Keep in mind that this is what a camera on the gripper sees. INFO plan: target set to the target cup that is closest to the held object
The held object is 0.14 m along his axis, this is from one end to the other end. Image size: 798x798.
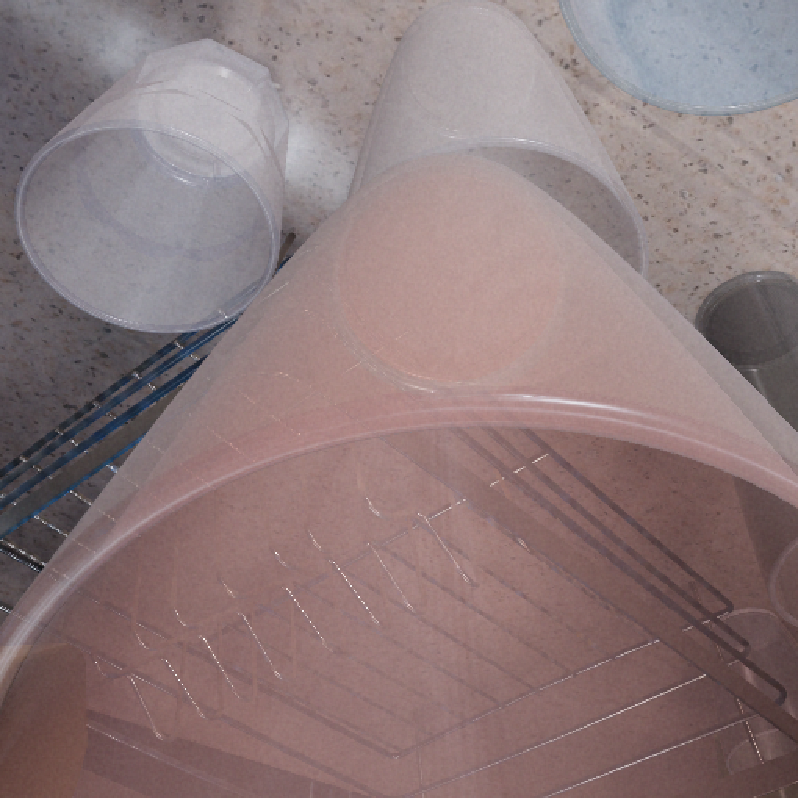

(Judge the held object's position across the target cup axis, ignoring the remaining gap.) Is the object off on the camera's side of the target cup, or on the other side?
the camera's side
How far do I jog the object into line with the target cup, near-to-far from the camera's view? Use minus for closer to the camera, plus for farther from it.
+13.2 mm
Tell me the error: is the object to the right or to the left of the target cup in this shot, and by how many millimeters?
To the left, 10.7 millimeters
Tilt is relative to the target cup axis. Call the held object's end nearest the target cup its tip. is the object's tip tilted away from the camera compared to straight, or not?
yes
